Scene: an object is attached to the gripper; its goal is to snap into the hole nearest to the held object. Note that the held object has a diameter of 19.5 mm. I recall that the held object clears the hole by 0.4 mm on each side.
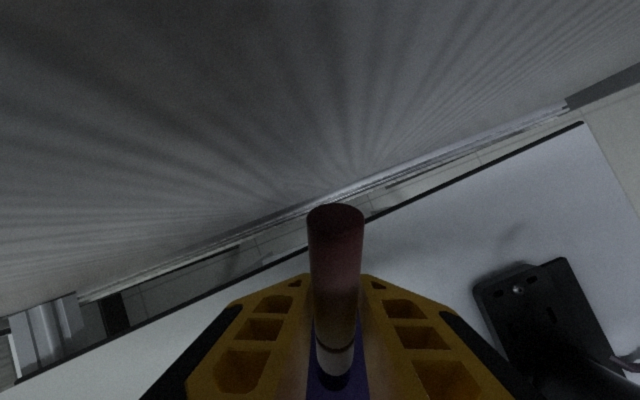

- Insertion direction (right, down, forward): [-0.05, 0.90, 0.44]
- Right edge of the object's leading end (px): (353, 358)
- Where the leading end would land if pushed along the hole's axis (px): (331, 372)
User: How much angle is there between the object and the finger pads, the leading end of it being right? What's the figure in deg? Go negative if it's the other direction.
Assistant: 0
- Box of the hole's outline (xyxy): [316, 349, 350, 391]
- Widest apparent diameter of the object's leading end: 43 px
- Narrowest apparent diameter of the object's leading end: 36 px
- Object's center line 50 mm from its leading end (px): (335, 291)
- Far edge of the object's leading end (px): (337, 334)
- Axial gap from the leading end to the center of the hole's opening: 20.5 mm
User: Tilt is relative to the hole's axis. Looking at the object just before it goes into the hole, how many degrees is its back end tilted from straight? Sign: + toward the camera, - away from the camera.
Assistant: +2°
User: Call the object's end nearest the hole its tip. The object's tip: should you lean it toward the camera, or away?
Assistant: toward
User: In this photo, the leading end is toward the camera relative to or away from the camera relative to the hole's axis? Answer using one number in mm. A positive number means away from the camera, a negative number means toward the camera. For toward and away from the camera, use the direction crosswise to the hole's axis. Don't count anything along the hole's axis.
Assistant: -2.1
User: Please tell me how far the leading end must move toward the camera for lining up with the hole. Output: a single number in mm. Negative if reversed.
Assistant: -2.1
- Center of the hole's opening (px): (333, 368)
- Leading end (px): (334, 353)
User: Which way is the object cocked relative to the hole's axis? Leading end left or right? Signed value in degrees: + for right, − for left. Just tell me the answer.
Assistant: 4
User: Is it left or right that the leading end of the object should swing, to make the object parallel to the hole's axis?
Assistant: Left
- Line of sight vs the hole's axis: 23°
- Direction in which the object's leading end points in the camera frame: [0.03, 0.89, 0.46]
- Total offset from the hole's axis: 2.1 mm
